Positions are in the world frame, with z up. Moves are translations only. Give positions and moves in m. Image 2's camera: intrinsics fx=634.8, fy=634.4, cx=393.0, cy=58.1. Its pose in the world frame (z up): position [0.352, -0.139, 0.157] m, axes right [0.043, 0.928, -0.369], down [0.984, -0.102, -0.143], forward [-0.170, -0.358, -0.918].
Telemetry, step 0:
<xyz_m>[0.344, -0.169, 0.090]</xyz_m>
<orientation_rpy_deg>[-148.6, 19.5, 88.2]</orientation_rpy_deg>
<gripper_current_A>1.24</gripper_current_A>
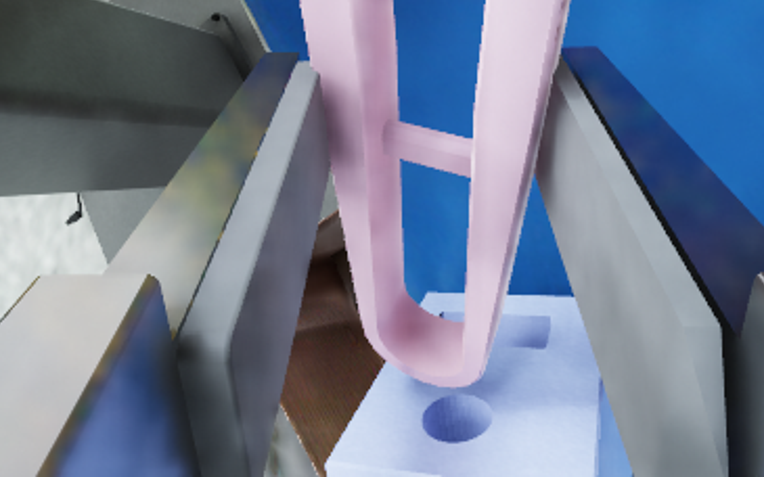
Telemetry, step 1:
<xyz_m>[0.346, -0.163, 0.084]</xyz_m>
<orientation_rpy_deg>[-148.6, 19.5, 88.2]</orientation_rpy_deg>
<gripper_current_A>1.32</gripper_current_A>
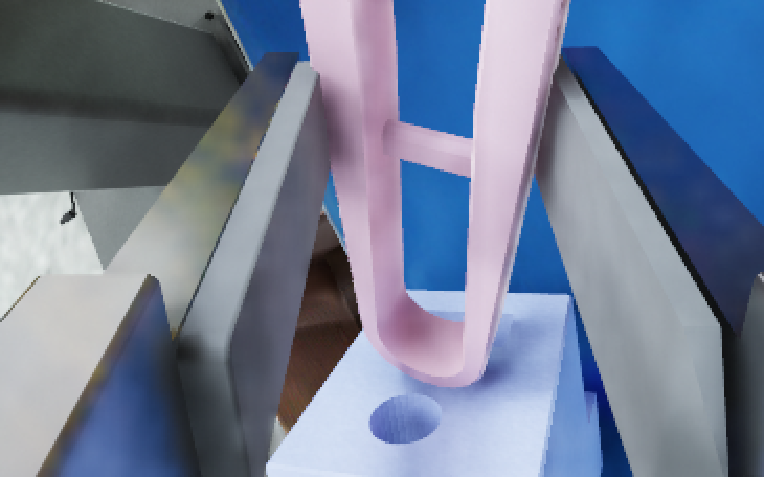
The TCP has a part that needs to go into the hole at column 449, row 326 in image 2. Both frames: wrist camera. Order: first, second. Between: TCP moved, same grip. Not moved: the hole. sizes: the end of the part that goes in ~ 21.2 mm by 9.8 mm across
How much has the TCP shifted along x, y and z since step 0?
[0.002, 0.006, -0.006]
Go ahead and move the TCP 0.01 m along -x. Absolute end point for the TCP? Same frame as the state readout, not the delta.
[0.336, -0.163, 0.084]
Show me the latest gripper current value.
1.32 A
